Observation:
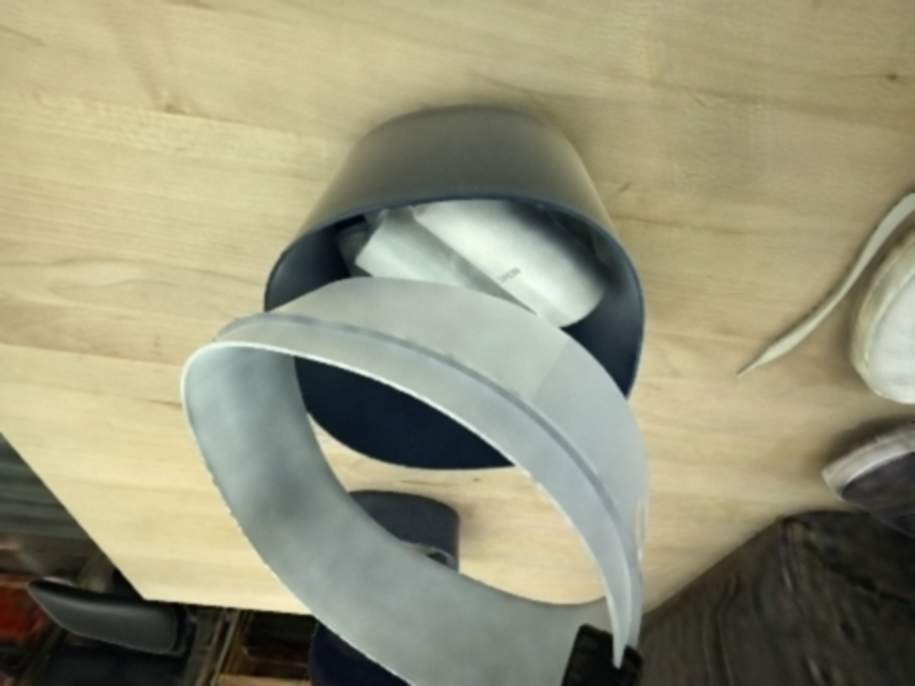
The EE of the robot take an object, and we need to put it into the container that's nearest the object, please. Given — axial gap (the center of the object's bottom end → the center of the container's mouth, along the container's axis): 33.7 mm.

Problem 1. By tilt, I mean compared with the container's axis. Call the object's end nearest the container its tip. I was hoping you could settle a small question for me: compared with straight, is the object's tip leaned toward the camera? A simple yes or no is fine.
No
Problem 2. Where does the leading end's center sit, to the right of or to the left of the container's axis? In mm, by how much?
Left, 2 mm
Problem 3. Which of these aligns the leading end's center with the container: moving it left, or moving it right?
Right
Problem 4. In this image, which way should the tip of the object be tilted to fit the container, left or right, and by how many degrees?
Left, 27 degrees
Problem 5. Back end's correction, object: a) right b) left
a
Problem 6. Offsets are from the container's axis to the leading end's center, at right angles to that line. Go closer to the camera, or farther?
Closer.
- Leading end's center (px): [444, 457]
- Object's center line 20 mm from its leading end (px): [410, 501]
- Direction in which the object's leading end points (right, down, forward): [0.48, -0.48, 0.73]
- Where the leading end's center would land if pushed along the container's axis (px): [449, 382]
